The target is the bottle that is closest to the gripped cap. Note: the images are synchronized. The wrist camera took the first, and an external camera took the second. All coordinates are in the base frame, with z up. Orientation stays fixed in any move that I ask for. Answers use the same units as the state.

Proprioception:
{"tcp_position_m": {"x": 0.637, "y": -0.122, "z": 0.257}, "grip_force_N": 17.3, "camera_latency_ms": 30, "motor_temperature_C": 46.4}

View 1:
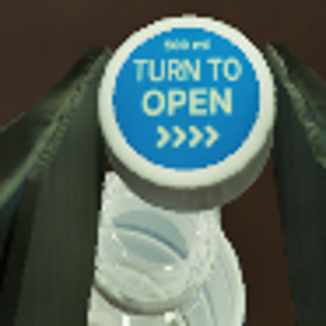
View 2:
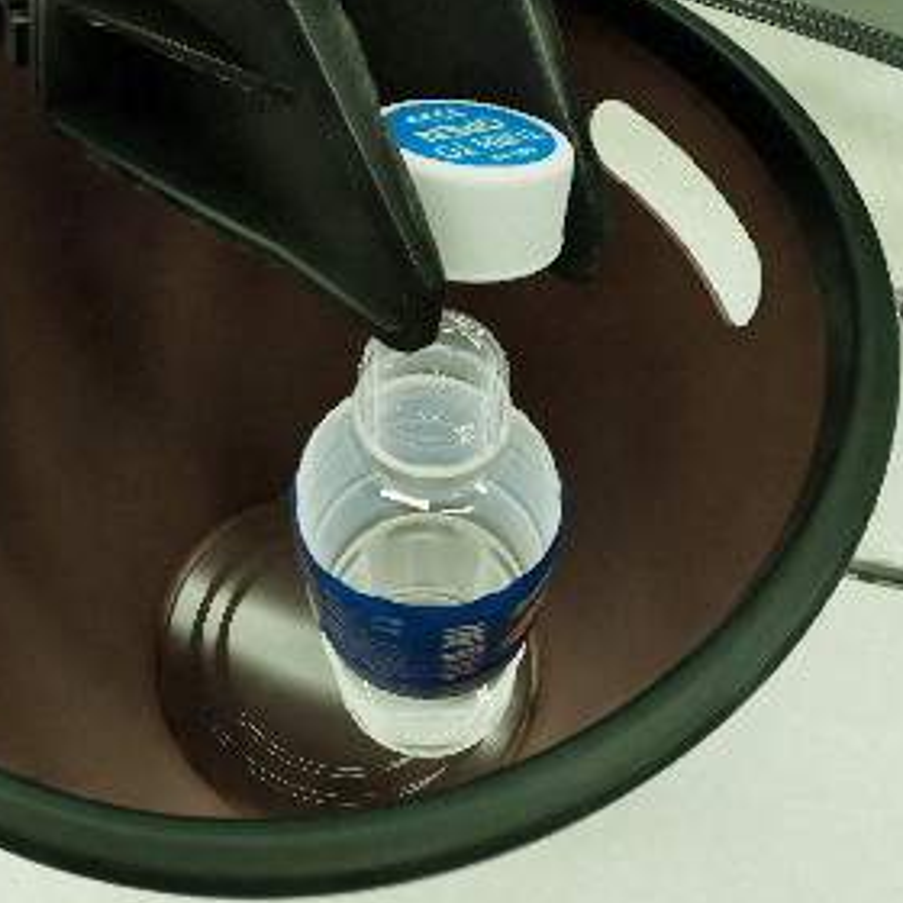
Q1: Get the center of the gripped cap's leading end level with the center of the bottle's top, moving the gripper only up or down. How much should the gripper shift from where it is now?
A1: {"x": 0.000, "y": 0.000, "z": -0.033}
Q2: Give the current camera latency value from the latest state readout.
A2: 30 ms
